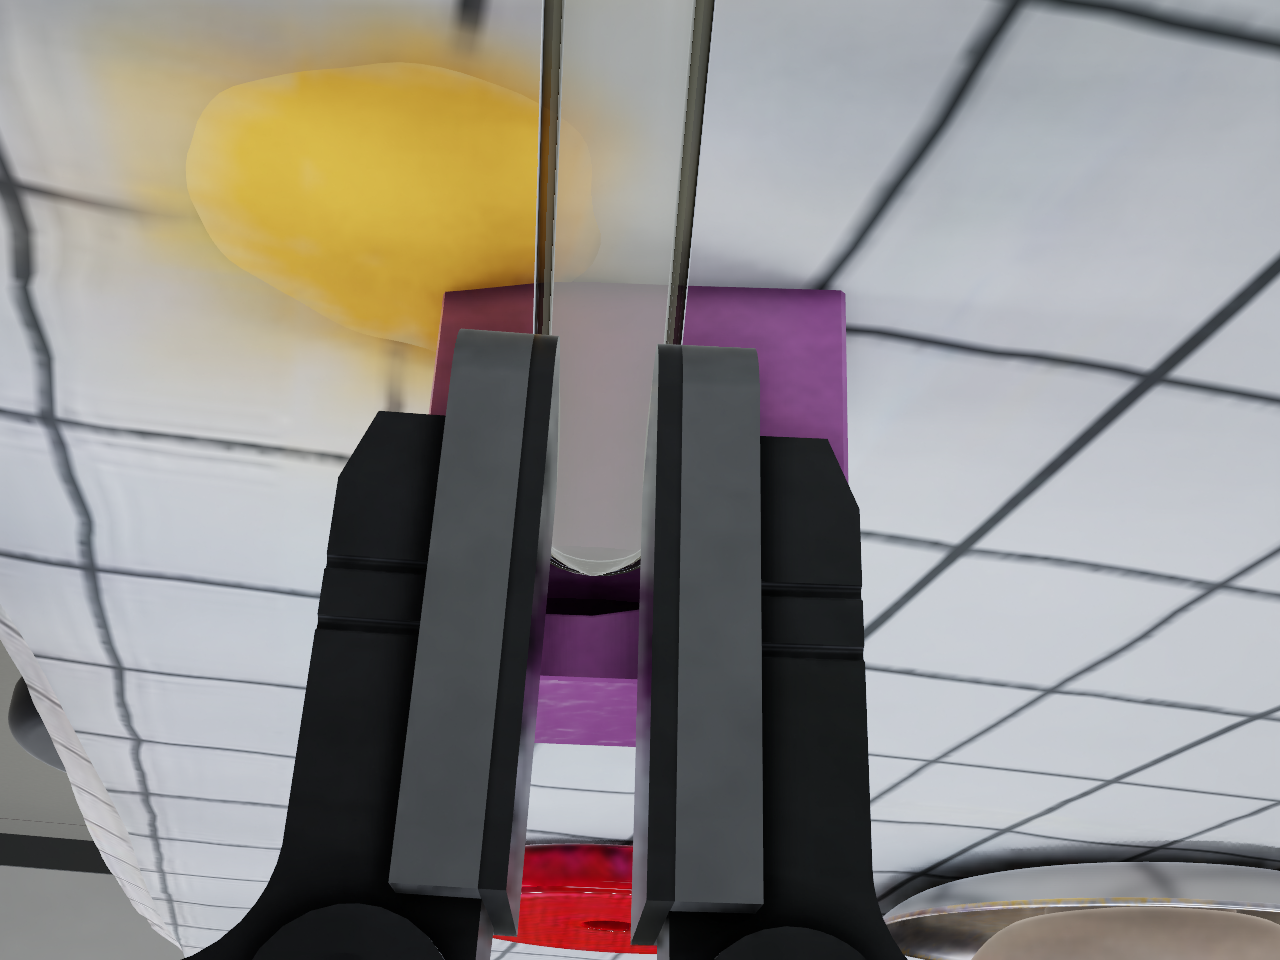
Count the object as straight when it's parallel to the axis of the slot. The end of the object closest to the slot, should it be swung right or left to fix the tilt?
It should be swung right.
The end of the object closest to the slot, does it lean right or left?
It leans left.
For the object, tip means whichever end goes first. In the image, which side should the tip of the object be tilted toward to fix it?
Right
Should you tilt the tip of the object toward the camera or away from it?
away
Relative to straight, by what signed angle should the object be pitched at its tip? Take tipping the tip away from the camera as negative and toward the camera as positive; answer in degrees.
-11°
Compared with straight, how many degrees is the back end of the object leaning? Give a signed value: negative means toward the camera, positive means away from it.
+11°
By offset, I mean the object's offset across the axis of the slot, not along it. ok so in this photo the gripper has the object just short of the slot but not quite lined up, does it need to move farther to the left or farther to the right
farther to the left
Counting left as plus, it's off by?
-1.9 mm
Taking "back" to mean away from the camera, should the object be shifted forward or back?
back
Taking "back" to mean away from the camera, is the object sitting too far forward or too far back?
too far forward
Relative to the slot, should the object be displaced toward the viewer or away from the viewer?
Away from the viewer
